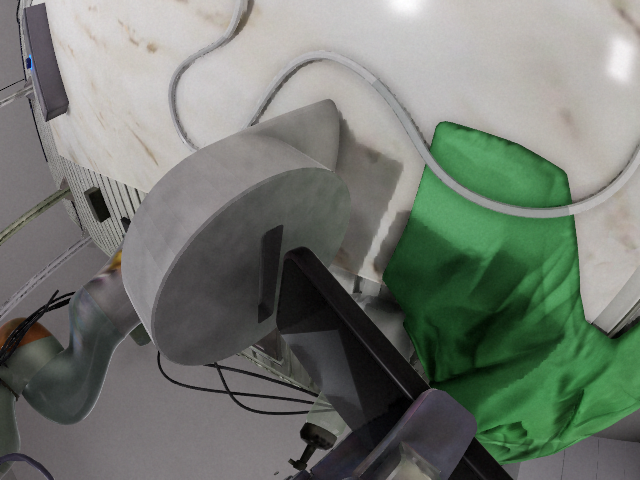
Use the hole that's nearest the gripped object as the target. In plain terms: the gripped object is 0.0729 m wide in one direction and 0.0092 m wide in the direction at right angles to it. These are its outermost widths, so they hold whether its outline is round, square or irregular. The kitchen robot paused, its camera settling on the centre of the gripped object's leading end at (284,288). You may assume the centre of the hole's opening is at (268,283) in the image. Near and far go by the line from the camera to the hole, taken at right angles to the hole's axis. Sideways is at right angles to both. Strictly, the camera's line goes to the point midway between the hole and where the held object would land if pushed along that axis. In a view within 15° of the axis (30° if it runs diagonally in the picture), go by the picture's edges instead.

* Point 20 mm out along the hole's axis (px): (294,309)
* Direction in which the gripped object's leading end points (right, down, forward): [-0.58, -0.65, 0.49]
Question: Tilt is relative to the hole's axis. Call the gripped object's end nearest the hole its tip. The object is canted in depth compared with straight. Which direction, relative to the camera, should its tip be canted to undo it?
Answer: Toward the camera
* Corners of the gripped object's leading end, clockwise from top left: (282,250), (299,243), (286,315), (273,321)
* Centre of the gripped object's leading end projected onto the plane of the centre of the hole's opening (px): (274,279)
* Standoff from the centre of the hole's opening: 0.76 cm
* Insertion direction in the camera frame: [-0.71, -0.58, 0.40]
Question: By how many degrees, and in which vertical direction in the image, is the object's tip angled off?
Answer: 9° up
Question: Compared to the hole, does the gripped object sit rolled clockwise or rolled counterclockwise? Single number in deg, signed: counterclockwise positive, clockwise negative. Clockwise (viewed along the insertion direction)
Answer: 1
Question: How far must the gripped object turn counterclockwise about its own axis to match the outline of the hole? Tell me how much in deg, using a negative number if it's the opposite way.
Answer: -1
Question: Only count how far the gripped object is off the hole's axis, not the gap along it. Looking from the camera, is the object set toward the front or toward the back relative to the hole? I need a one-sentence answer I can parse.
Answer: It is set toward the back.
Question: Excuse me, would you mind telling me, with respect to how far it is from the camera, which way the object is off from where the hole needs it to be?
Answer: Too far from the camera
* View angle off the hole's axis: 64°
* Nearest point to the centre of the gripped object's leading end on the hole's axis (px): (277,293)
